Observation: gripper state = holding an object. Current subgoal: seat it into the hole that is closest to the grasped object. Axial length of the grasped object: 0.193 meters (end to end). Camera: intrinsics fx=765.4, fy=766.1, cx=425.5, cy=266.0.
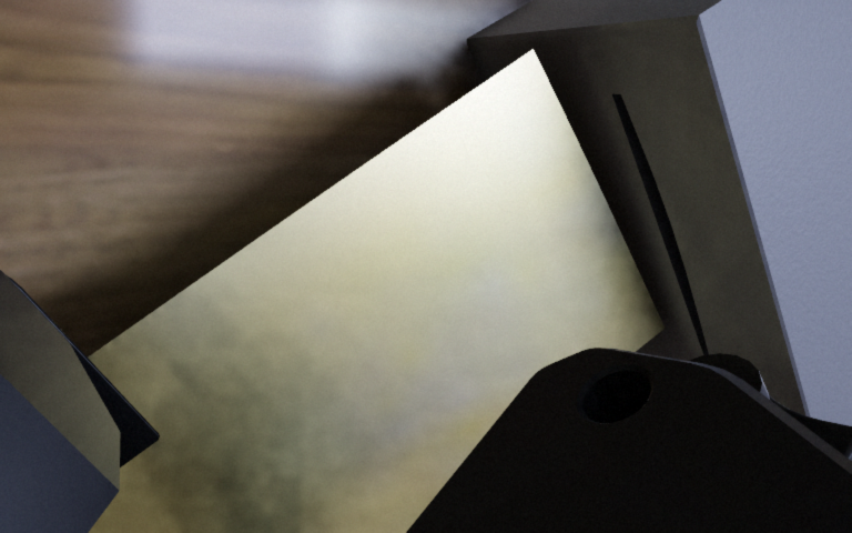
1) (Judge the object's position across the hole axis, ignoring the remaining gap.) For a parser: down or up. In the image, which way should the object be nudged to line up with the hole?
down

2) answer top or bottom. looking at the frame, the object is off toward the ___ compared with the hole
top

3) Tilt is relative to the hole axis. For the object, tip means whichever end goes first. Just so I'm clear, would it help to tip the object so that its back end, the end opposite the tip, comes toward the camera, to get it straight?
Yes
